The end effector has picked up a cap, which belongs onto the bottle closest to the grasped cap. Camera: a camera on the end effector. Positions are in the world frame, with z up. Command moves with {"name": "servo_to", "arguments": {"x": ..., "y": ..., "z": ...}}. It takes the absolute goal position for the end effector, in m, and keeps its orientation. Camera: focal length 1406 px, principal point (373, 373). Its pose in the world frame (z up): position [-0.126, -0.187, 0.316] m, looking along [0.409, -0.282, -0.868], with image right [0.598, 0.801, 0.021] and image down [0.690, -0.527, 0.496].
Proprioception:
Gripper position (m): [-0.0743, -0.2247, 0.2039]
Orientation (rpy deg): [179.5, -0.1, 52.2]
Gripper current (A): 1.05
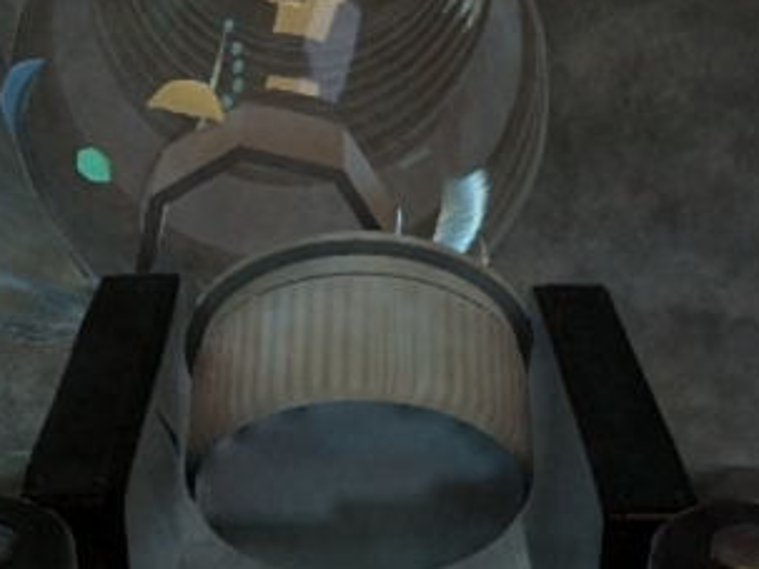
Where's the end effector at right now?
[-0.0743, -0.2247, 0.2039]
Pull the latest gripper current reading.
1.05 A
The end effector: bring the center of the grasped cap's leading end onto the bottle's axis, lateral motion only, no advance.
{"name": "servo_to", "arguments": {"x": -0.0826, "y": -0.2293, "z": 0.2039}}
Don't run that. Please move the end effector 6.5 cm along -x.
{"name": "servo_to", "arguments": {"x": -0.1393, "y": -0.2247, "z": 0.2039}}
